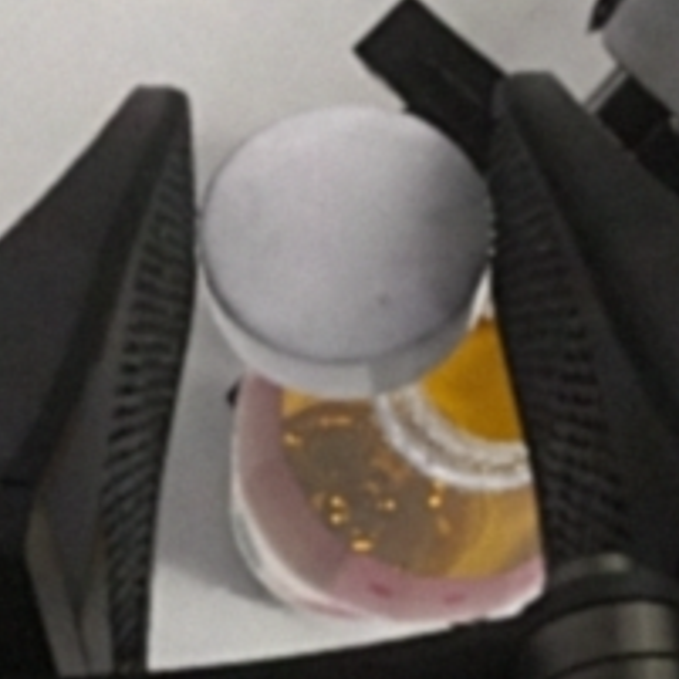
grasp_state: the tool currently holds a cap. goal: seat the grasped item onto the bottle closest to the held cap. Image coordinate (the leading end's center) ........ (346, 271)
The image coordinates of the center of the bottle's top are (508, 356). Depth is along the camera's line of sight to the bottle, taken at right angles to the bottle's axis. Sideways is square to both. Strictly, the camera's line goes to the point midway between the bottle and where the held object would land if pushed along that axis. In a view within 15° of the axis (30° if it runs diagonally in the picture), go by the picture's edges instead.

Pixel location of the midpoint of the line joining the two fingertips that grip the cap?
(343, 154)
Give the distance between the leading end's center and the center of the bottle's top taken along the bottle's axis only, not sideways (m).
0.011 m
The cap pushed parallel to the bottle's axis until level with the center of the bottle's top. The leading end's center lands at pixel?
(338, 297)
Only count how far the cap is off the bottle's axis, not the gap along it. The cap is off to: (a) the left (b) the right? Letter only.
a
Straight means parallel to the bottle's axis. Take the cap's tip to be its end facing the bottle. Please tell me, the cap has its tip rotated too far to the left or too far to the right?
Too far to the right.
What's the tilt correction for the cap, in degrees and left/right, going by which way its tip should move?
8.9° left
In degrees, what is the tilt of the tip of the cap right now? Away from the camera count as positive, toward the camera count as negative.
-3.4°
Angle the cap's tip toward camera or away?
away
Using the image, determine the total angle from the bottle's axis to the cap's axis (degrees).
9.5°
